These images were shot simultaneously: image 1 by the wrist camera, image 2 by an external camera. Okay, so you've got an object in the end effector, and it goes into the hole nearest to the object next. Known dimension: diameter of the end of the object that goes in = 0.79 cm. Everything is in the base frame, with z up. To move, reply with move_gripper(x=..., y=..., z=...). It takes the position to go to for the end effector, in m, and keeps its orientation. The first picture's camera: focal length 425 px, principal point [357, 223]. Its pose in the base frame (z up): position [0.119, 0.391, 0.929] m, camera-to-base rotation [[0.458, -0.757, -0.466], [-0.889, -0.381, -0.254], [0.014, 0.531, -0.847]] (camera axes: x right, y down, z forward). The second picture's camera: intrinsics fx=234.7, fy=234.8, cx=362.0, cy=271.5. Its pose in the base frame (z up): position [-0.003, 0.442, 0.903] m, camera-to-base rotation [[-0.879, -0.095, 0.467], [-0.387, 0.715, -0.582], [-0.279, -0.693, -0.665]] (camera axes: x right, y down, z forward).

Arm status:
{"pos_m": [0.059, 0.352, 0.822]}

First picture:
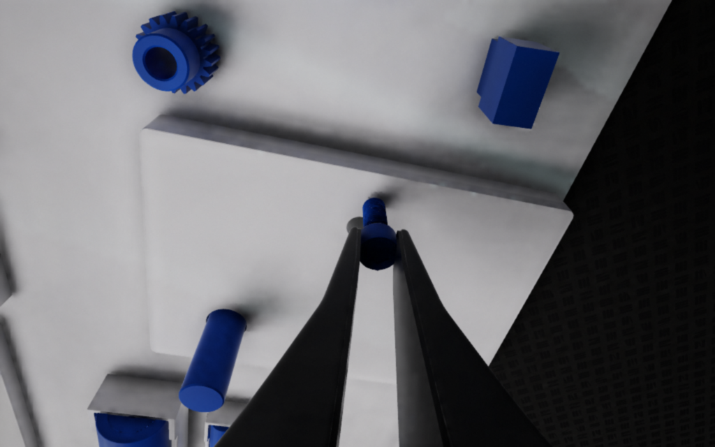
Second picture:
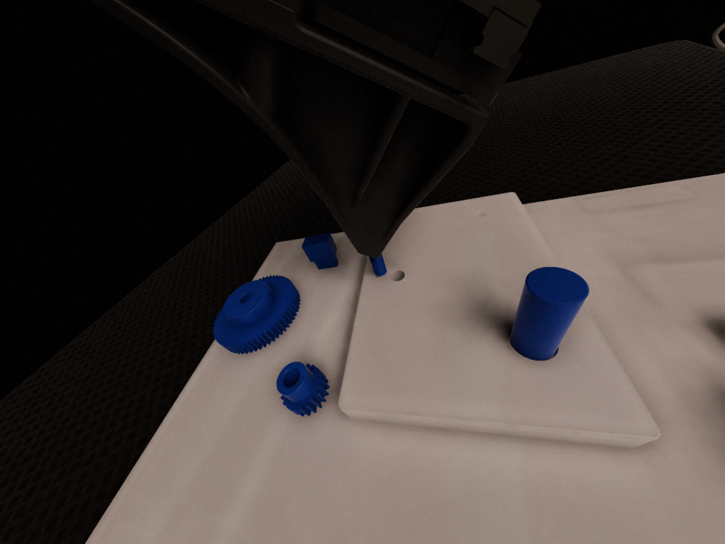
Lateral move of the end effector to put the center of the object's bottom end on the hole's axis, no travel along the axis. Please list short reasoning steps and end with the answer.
Now at [0.059, 0.352, 0.822]
Move by [-0.011, 0.000, 0.000]
x: 0.059 - 0.011 = 0.048
y: 0.352 + 0.000 = 0.352
z: 0.822 + 0.000 = 0.822
Final answer: move_gripper(x=0.048, y=0.352, z=0.822)
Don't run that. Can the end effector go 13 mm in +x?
move_gripper(x=0.072, y=0.352, z=0.822)
